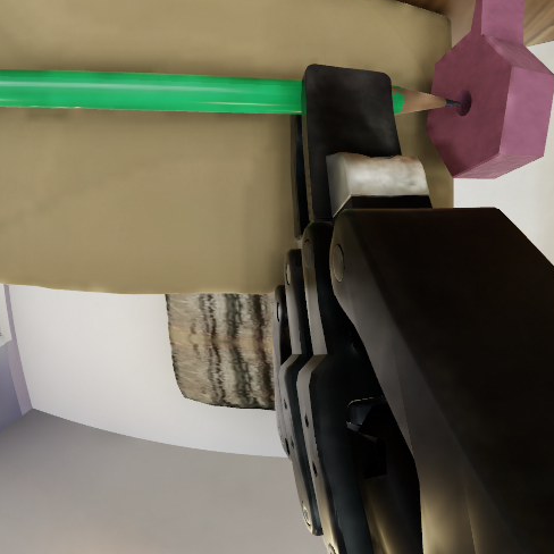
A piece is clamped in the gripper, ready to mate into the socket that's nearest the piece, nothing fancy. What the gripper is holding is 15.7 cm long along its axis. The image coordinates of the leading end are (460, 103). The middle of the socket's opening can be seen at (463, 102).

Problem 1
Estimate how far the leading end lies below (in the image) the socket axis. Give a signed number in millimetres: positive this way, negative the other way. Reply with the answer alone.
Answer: 0.3
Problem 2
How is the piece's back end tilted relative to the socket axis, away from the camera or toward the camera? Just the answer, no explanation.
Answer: toward
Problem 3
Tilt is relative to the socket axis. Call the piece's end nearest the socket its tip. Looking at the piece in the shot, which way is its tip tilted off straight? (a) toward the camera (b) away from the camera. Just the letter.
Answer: b
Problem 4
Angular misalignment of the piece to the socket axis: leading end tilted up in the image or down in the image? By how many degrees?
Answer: up, 3.8°
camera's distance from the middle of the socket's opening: 13.2 cm
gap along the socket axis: 1.4 mm
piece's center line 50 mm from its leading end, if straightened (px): (294, 82)
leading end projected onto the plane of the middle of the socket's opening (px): (463, 103)
